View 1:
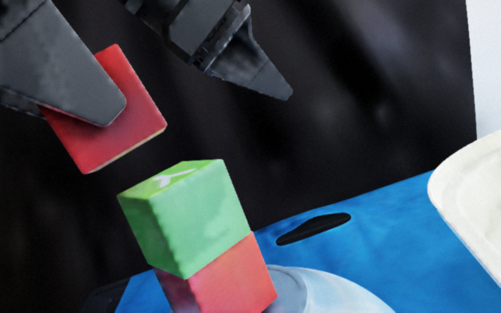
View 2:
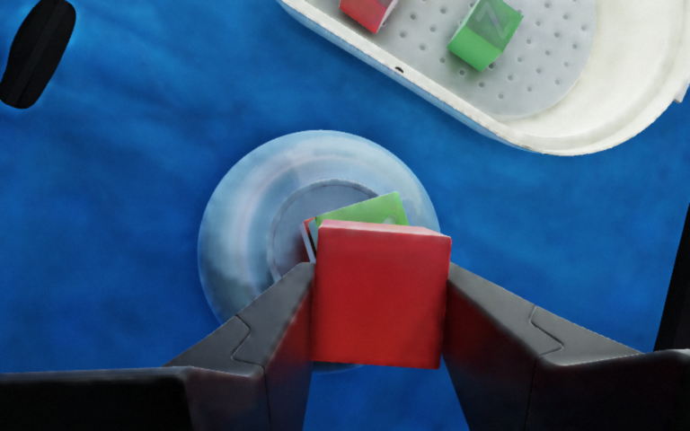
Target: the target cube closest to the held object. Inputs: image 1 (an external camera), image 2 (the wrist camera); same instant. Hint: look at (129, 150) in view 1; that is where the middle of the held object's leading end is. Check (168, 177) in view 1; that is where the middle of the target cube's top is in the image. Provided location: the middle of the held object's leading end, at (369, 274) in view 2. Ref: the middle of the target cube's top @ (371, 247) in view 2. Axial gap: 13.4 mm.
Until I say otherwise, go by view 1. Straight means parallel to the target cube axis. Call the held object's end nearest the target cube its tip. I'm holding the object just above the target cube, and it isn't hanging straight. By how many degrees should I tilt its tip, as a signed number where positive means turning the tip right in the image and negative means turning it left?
-8.8°
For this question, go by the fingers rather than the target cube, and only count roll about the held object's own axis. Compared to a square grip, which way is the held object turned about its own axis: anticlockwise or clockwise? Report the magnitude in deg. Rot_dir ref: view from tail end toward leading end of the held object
clockwise, 6.4°
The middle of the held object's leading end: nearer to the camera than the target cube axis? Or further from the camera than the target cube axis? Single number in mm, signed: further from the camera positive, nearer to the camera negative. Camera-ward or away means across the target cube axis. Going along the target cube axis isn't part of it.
3.1
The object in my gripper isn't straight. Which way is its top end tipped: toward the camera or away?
Away from the camera.
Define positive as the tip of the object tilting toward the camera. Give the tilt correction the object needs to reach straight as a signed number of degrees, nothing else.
-7.7
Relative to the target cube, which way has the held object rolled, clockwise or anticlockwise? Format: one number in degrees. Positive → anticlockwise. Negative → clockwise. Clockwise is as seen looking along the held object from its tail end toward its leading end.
-22.3
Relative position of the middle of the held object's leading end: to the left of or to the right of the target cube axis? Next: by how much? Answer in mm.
left, 8.4 mm
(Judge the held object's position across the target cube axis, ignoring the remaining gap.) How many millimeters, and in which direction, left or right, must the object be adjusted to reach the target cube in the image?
8.4 mm, right
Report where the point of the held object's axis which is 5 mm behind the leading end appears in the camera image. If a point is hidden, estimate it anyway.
(121, 138)
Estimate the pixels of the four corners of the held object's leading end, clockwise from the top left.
(83, 175), (168, 125), (164, 130), (95, 171)
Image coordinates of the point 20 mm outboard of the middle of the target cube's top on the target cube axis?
(145, 124)
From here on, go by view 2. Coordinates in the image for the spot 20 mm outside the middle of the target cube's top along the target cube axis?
(388, 245)
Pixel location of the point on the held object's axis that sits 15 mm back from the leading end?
(374, 285)
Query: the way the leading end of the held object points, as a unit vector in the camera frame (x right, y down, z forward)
[-0.02, -0.05, 1.00]
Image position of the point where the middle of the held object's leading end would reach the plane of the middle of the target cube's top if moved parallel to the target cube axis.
(360, 272)
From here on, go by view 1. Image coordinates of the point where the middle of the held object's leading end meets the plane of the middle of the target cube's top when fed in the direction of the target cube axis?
(144, 185)
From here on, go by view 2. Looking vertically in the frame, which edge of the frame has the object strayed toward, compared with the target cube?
The bottom edge
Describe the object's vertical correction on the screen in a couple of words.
Move it up
